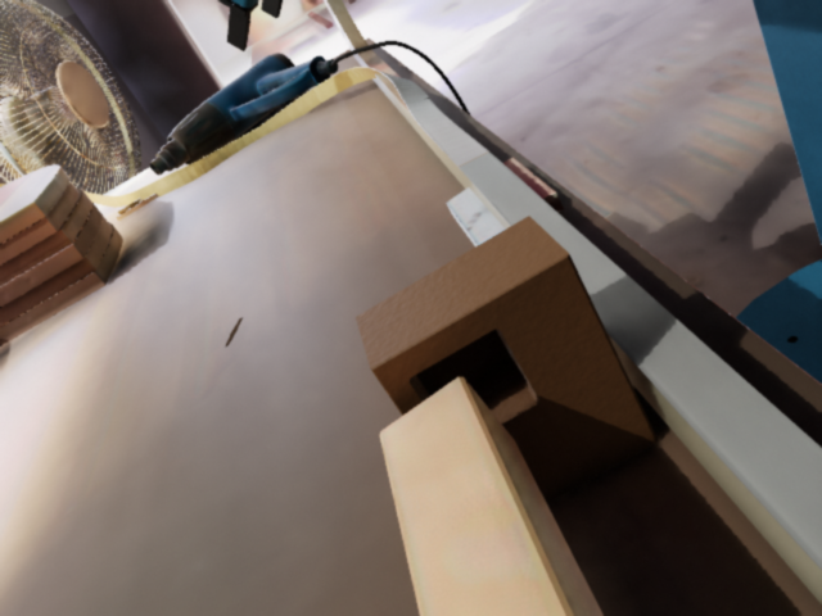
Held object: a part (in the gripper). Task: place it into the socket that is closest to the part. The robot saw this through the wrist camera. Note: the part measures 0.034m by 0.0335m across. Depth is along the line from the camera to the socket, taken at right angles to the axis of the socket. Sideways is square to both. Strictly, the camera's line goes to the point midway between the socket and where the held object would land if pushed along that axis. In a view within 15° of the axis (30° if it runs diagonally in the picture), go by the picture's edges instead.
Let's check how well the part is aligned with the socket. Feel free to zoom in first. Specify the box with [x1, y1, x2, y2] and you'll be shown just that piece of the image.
[260, 206, 670, 616]
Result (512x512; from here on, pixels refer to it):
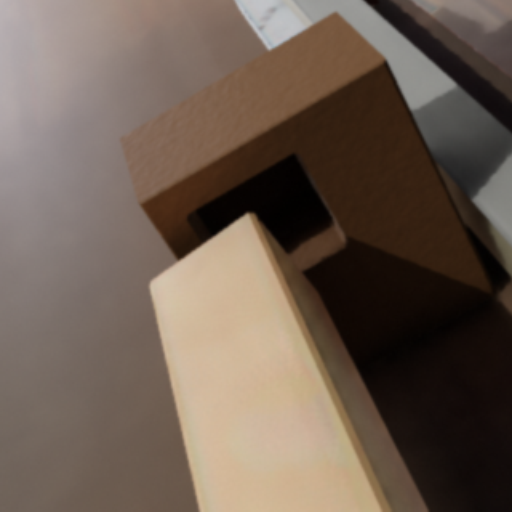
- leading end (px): (234, 287)
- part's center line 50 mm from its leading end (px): (280, 413)
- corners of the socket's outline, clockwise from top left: (184, 216), (297, 150), (350, 244), (243, 305)
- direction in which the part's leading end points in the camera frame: [-0.16, -0.40, 0.90]
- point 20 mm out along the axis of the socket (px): (290, 271)
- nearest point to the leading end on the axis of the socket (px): (278, 249)
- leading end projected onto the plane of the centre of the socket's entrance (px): (226, 268)
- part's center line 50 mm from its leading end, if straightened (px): (287, 416)
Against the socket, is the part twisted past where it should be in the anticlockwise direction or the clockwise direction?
anticlockwise
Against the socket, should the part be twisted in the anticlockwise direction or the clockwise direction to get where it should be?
clockwise
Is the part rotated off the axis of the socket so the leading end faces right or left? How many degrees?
right, 1.1°
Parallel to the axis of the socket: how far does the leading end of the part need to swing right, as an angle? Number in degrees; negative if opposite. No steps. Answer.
-1.1
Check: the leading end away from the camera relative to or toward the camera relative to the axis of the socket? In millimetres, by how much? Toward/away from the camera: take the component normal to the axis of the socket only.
away, 5 mm
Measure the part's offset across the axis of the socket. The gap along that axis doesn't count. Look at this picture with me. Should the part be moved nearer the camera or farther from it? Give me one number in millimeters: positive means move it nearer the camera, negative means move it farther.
+5 mm
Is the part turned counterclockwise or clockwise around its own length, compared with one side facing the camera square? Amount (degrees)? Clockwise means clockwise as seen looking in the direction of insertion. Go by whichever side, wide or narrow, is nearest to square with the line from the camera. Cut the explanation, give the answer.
counterclockwise, 17.1°
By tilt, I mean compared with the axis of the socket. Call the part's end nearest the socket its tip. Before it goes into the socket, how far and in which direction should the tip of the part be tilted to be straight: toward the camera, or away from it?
1.7° toward the camera
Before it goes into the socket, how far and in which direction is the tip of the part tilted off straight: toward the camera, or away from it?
1.7° away from the camera
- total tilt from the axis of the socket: 2.0°
